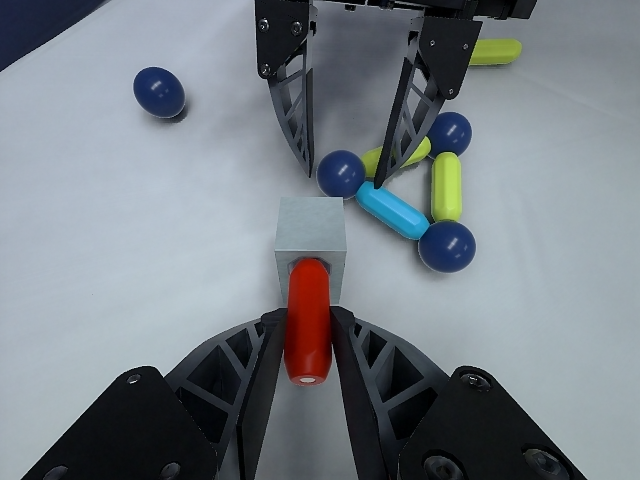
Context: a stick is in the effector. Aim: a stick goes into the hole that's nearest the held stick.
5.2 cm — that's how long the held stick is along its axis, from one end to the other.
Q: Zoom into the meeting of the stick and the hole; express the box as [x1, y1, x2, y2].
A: [210, 220, 460, 470]
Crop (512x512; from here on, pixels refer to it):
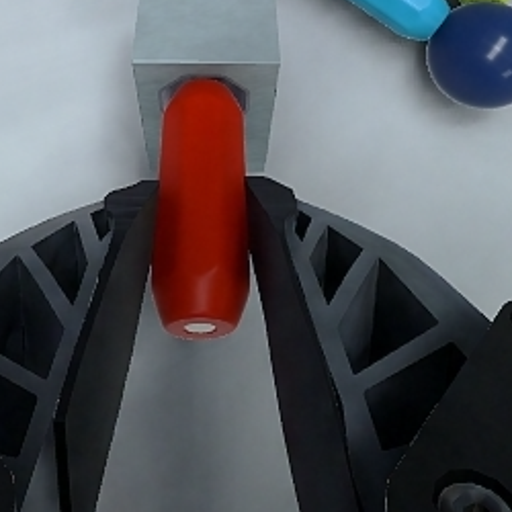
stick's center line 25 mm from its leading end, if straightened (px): (201, 193)
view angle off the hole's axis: 55.6°
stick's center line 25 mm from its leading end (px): (202, 190)
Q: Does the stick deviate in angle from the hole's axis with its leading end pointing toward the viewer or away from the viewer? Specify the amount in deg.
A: 2.6° away
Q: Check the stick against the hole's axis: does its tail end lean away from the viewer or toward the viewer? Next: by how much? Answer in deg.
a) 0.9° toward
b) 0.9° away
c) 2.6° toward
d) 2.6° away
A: c
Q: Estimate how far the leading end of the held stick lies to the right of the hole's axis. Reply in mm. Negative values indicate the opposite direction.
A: -0.2
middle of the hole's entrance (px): (204, 101)
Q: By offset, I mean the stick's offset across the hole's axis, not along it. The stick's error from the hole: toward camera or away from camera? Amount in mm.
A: Toward camera, 5.6 mm.
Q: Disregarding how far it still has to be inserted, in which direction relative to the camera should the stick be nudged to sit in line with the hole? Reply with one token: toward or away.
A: away
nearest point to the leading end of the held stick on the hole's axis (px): (204, 108)
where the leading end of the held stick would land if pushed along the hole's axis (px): (203, 88)
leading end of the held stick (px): (203, 95)
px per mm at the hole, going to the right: 4.1
